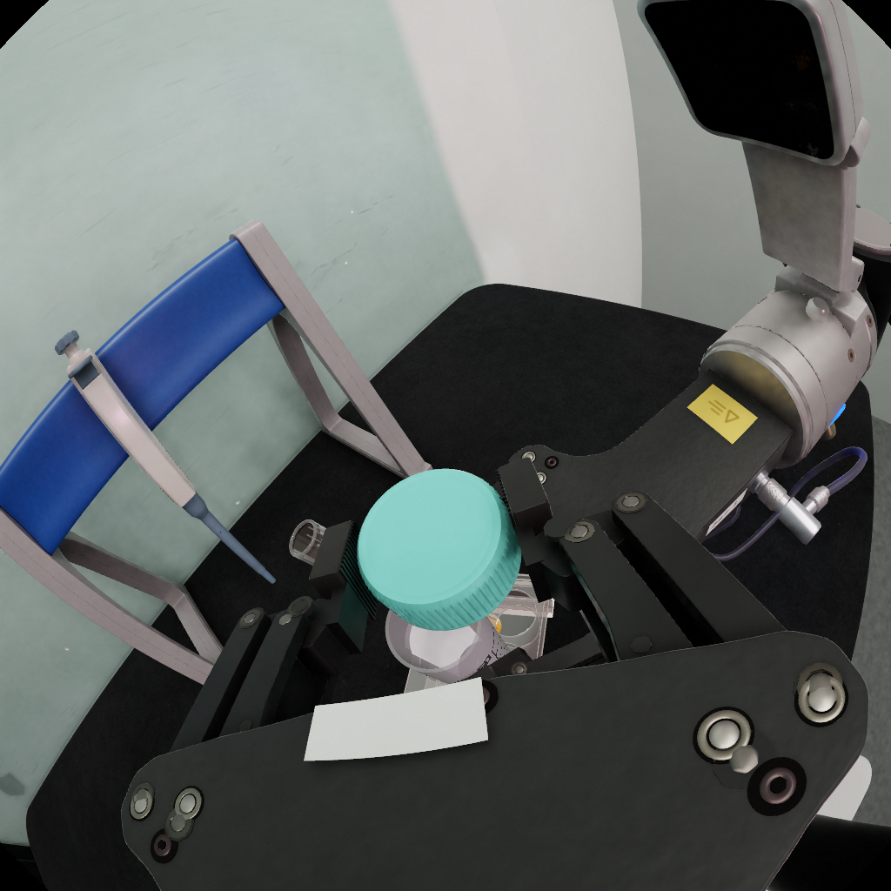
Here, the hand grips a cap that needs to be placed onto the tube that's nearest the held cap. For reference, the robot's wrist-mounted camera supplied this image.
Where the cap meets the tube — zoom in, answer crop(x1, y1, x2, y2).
crop(300, 380, 600, 680)
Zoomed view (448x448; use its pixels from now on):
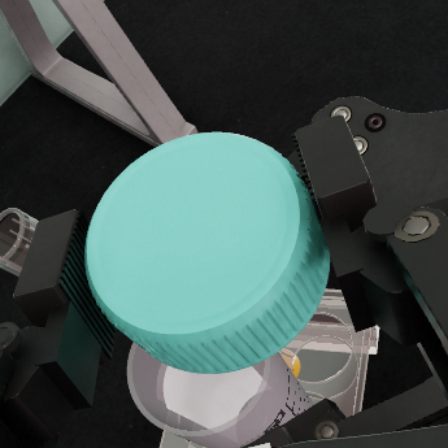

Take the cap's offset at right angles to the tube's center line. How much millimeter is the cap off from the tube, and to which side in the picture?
11 mm to the right

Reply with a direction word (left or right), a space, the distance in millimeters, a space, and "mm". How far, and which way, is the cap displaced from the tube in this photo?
right 11 mm

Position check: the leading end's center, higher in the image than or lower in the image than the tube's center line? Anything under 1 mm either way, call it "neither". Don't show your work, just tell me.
Higher

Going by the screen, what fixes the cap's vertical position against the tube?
Bring it lower
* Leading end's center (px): x=219, y=266
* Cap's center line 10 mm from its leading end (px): x=197, y=238
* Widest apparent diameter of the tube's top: 148 px
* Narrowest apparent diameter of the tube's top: 136 px
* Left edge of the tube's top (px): x=125, y=367
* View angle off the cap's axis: 30 degrees
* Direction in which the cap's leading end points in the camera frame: [0.31, 0.62, 0.72]
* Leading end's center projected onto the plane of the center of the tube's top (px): x=253, y=318
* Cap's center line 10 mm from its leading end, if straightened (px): x=200, y=238
